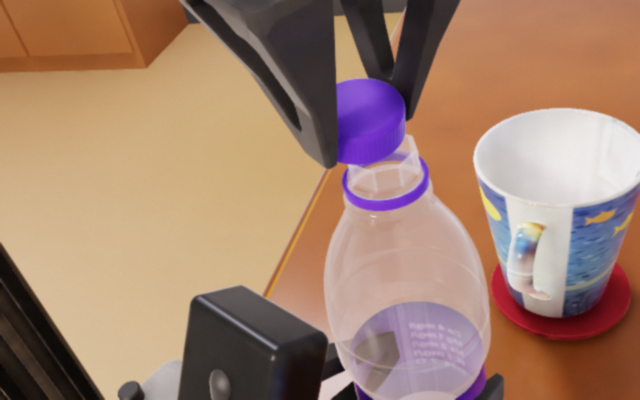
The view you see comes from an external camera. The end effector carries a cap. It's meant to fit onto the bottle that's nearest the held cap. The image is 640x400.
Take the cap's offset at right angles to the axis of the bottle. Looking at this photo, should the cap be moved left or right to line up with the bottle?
It should be moved right.
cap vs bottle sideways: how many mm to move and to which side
5.5 mm, right
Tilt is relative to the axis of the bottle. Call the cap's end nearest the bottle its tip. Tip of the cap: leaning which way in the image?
Left
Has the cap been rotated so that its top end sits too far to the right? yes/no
yes
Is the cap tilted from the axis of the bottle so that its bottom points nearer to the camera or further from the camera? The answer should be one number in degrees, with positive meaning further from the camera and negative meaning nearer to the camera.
10
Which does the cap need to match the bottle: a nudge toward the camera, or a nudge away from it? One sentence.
It needs a nudge toward the camera.
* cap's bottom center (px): [360, 132]
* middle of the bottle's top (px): [380, 150]
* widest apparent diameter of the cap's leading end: 91 px
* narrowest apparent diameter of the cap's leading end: 61 px
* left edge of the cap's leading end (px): [315, 139]
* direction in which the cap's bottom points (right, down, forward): [0.14, 0.66, 0.74]
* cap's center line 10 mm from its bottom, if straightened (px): [355, 106]
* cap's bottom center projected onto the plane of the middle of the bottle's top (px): [362, 145]
